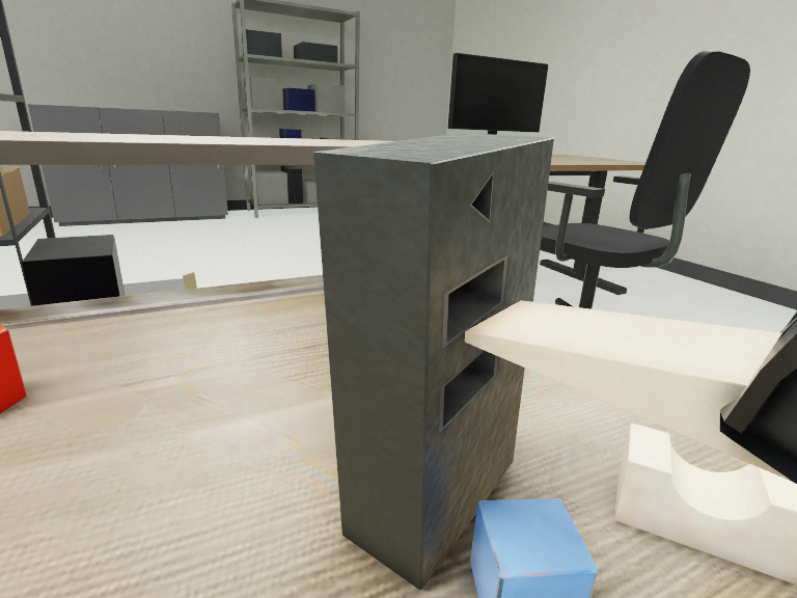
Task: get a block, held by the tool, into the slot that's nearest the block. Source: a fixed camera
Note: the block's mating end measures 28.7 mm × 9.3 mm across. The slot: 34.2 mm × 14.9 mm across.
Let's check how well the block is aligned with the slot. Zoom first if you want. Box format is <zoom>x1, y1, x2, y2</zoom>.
<zoom>370, 110, 770, 510</zoom>
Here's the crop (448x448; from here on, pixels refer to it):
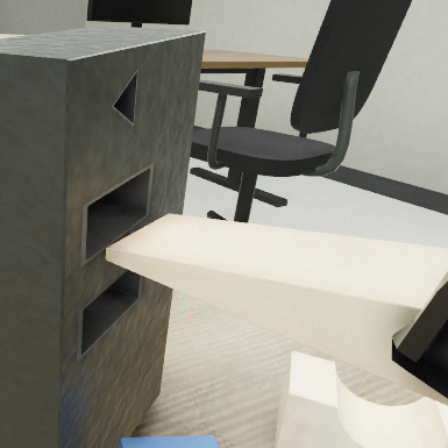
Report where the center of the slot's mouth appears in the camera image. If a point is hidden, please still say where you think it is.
(120, 210)
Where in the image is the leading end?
(137, 234)
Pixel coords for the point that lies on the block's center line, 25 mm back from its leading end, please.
(227, 257)
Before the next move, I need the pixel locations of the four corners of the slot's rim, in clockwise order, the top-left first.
(87, 205), (150, 167), (145, 214), (85, 261)
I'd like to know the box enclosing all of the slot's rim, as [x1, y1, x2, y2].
[85, 167, 150, 261]
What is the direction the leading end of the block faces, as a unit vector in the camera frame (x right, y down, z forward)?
[-0.69, -0.18, 0.70]
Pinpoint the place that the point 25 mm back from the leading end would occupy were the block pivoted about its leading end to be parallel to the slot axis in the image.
(232, 262)
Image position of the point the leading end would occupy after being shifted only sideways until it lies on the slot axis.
(137, 215)
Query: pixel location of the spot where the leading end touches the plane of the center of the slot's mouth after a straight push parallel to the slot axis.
(120, 229)
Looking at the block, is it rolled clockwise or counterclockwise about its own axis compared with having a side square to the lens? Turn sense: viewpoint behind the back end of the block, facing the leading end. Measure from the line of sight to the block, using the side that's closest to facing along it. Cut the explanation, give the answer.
counterclockwise
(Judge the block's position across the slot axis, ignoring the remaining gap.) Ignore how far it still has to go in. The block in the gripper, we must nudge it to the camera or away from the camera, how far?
To the camera, 3.4 mm.
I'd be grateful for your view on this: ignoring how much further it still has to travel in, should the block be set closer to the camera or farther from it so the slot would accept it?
closer
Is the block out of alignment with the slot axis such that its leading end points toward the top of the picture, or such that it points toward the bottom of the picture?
down
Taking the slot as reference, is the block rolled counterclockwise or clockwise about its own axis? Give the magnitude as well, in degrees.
clockwise, 0.6 degrees
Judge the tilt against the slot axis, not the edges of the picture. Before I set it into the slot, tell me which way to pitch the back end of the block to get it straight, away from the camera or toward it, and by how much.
Away from the camera by 10.9°
